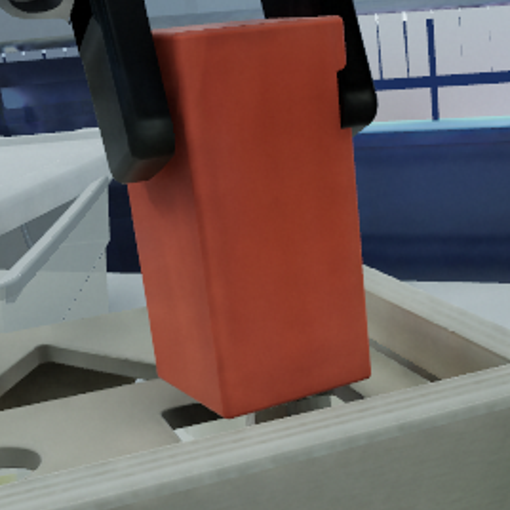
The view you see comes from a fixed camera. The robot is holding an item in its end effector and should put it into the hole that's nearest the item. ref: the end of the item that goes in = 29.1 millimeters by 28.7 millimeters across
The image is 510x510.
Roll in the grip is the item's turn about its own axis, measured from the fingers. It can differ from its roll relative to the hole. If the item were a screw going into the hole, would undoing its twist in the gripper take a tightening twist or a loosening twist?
It would take a tightening twist of 7 degrees.

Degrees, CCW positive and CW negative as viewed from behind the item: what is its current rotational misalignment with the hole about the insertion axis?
9°

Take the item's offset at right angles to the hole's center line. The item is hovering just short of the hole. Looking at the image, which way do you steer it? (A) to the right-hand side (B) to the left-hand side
A

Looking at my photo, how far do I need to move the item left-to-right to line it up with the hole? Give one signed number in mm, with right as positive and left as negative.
+1.7 mm

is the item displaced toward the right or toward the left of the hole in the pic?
toward the left

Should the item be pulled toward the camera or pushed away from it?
pulled

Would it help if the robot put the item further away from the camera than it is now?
No
